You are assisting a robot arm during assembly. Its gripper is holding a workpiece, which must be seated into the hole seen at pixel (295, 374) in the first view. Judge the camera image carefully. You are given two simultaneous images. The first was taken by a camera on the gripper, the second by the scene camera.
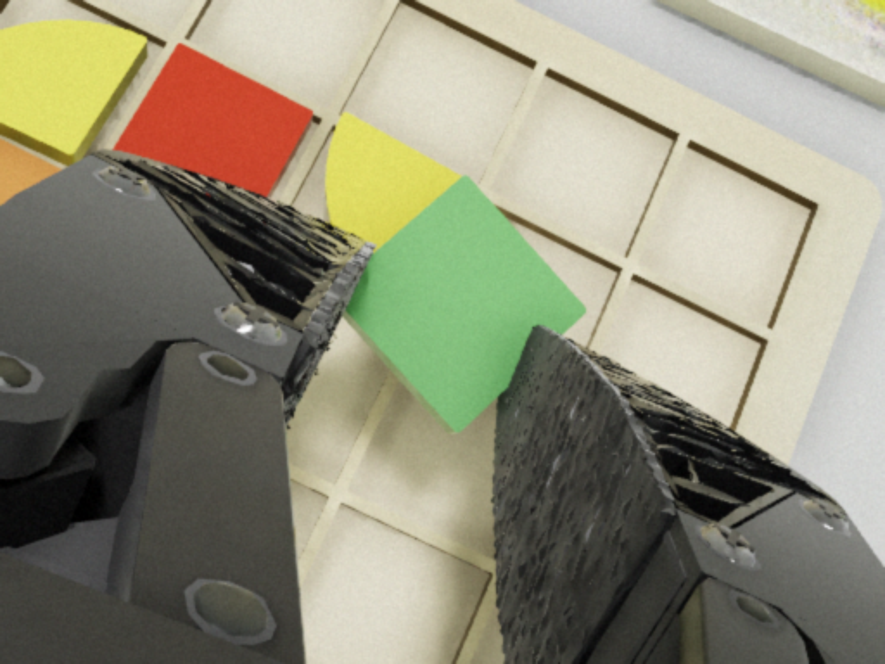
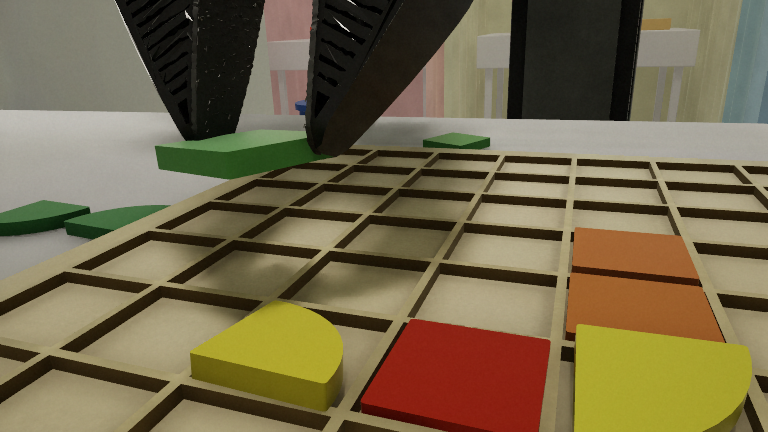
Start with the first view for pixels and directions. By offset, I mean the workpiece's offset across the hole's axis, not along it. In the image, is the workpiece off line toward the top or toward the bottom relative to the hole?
Toward the top

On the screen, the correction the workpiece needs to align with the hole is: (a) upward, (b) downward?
(b) downward

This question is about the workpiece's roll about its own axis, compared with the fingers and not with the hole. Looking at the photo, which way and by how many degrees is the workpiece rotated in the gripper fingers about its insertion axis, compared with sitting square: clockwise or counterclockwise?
clockwise, 23.1°

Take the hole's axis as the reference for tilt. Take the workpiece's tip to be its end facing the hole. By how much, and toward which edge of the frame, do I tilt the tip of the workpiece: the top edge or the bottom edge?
4.3° toward the bottom edge

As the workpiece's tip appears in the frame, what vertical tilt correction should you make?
Tip tilted down

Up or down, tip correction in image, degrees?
Down 4.3°

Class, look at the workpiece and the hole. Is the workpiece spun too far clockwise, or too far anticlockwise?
clockwise

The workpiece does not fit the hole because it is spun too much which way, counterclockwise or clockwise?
clockwise

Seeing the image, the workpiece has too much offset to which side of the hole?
The right

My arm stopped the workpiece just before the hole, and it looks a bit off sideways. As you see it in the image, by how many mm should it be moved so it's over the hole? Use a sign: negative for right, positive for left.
+21.4 mm
